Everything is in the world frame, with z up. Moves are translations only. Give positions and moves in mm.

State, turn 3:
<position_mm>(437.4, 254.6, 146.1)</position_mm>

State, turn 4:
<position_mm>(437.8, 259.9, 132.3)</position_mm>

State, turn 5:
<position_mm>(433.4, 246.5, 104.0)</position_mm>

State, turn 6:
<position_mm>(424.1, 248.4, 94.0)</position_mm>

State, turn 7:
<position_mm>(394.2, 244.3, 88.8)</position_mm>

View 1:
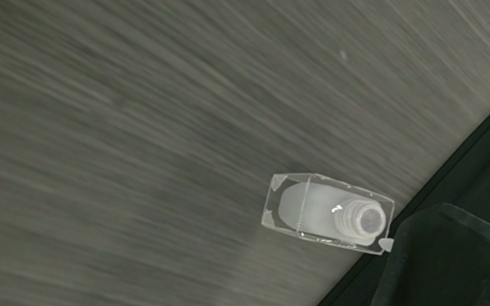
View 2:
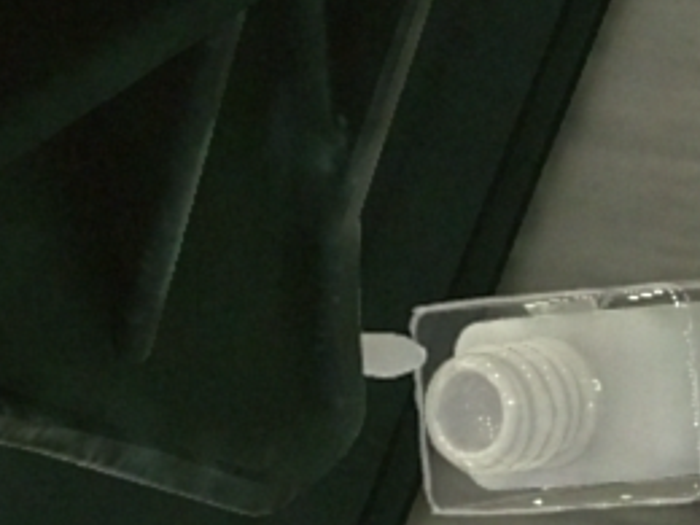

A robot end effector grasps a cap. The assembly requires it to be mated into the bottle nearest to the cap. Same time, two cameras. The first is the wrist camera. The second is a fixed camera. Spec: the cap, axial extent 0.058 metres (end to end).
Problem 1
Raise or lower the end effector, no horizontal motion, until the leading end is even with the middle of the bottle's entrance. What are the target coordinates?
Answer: (394.2, 244.3, 88.2)

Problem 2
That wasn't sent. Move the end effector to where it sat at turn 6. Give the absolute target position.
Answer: (424.1, 248.4, 94.0)
